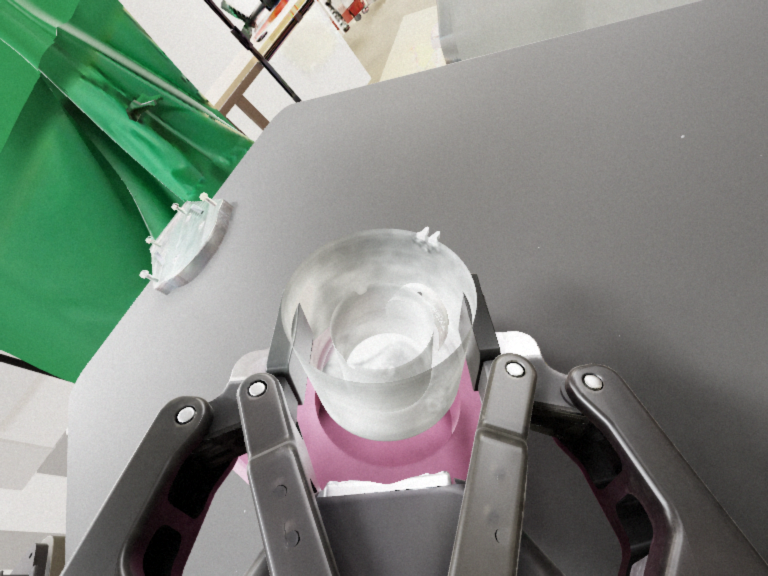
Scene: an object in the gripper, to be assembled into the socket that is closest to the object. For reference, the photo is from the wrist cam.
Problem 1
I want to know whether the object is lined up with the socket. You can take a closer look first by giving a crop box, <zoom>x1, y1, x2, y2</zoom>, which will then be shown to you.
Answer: <zoom>230, 180, 590, 540</zoom>
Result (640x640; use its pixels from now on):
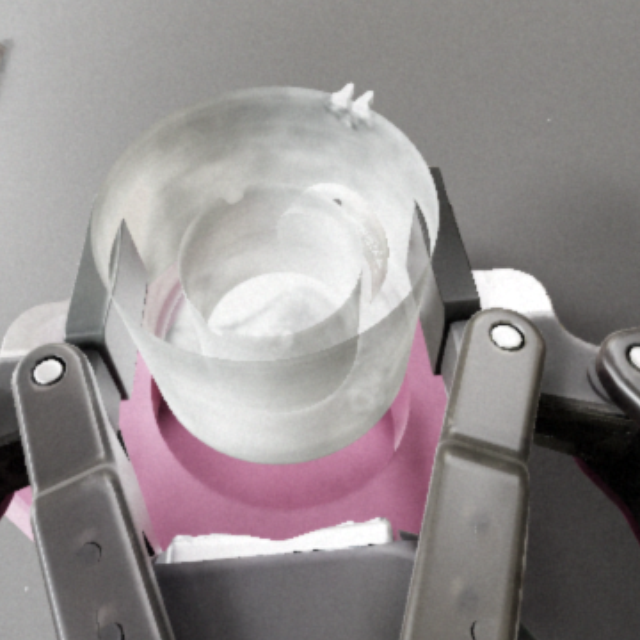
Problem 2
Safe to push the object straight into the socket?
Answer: No. Tilt the object's rear end 6 deg to the right and 7 deg away from the viewer, pivoting on its leading end. Move the object 1.1 mm to the right and 6.1 mm toward the viewer. Then slide it straight in.
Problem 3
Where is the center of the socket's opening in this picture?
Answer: (281, 376)
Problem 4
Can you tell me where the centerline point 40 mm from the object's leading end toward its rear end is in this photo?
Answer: (266, 233)
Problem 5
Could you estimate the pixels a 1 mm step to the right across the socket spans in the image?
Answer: 4.4
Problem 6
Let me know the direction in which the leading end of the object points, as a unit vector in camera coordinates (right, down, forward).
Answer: [0.07, 0.64, 0.76]
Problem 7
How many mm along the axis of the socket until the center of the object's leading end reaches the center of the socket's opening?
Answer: 6.7 mm
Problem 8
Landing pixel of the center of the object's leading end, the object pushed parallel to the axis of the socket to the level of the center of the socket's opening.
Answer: (278, 353)
